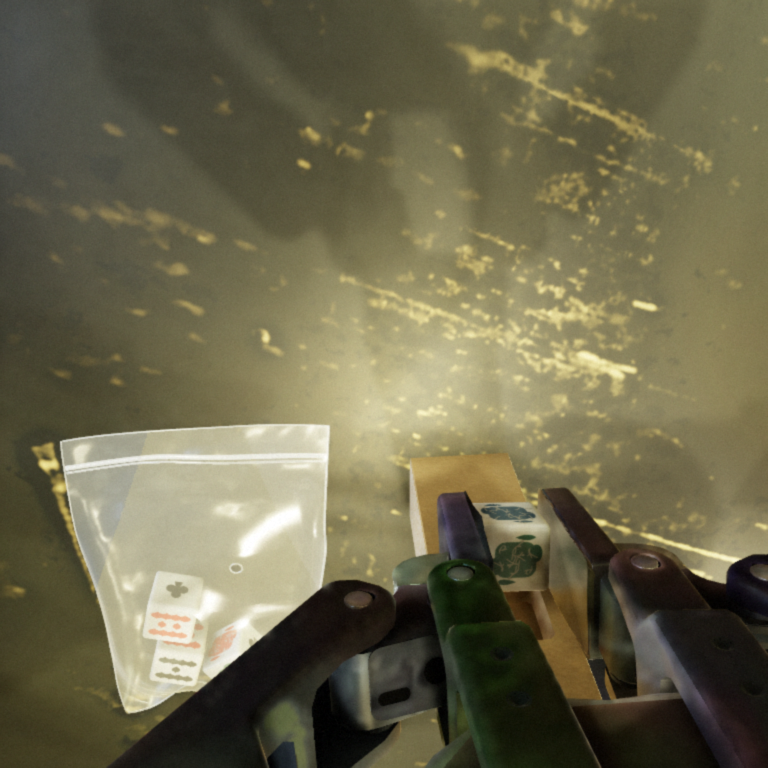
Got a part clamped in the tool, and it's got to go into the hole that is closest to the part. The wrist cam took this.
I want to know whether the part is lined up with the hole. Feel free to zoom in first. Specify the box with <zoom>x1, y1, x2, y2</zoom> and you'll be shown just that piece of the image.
<zoom>440, 490, 630, 680</zoom>
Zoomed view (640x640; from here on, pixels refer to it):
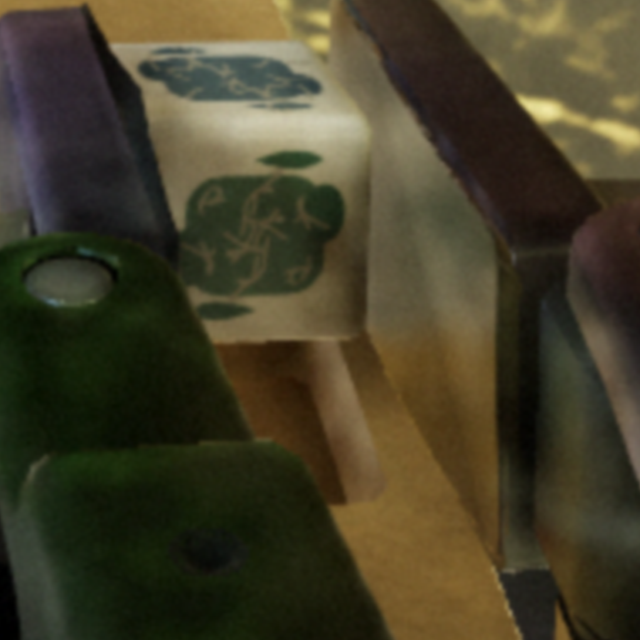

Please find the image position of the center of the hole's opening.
(211, 395)

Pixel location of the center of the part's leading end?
(224, 293)

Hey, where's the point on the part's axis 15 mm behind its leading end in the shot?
(232, 89)

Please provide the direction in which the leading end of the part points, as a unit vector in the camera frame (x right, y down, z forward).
[-0.01, 0.98, 0.18]

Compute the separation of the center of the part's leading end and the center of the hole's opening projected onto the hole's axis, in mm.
7.8 mm

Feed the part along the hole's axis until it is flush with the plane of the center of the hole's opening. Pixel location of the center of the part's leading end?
(216, 374)

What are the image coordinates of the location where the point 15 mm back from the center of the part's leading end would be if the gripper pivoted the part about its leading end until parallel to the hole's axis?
(239, 128)

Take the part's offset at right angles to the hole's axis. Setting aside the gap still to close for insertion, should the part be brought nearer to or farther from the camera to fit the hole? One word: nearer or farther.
nearer

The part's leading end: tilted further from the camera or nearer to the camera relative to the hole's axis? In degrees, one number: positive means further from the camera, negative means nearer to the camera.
-19

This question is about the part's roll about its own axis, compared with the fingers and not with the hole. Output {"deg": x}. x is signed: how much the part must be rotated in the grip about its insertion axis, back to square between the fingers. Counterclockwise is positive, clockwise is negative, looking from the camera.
{"deg": -2}

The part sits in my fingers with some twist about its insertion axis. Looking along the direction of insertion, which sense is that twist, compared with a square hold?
Counterclockwise

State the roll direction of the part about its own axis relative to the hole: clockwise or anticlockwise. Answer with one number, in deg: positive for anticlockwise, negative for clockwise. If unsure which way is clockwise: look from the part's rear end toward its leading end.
0

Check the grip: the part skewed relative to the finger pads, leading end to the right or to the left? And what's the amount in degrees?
left, 3 degrees

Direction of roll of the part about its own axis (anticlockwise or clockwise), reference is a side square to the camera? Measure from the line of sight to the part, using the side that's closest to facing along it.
anticlockwise

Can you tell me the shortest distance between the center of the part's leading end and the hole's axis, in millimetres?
2.1 mm
